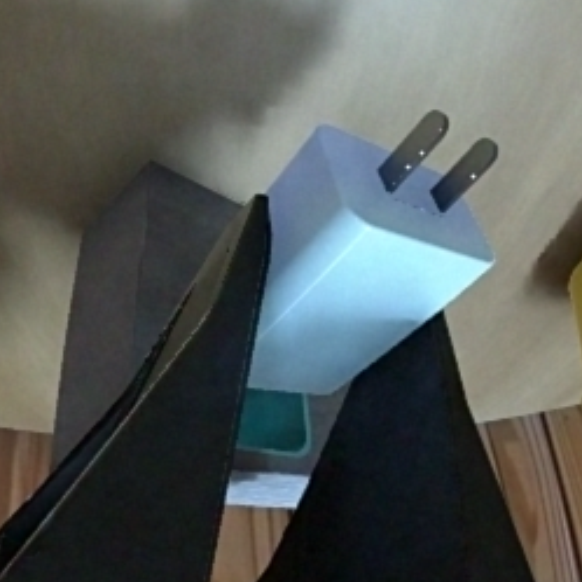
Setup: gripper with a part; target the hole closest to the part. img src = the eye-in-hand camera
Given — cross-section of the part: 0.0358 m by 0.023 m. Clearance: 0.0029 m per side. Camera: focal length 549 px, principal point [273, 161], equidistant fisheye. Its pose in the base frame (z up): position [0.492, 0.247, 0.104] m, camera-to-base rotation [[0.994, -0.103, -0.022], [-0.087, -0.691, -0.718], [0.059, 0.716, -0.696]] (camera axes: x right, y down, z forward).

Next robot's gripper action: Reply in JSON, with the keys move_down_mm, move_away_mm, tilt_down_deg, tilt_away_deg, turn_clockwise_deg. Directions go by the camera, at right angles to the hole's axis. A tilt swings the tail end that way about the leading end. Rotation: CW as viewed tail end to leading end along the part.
{"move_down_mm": 8.8, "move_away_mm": 12.9, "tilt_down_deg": 10, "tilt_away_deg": 3, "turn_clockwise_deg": 3}
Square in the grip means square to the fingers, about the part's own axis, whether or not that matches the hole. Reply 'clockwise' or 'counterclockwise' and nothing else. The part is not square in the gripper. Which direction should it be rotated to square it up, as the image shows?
clockwise
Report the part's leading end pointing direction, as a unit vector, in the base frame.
[-0.61, -0.79, 0.12]
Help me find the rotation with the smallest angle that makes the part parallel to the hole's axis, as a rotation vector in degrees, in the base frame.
[5, -5, -8]
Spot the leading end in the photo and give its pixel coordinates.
[262, 342]
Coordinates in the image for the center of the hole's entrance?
[245, 393]
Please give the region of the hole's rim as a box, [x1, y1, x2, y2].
[175, 322, 308, 454]
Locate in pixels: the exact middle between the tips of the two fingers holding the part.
[313, 277]
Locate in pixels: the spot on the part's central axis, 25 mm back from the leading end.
[332, 275]
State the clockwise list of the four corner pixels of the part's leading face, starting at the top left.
[181, 282], [317, 311], [340, 396], [191, 381]
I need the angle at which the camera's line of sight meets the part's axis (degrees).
45.4
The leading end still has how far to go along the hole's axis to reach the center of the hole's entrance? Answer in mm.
25 mm
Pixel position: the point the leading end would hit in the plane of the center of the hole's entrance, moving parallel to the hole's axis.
[194, 378]
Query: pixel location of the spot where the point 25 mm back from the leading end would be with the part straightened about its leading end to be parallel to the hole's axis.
[350, 294]
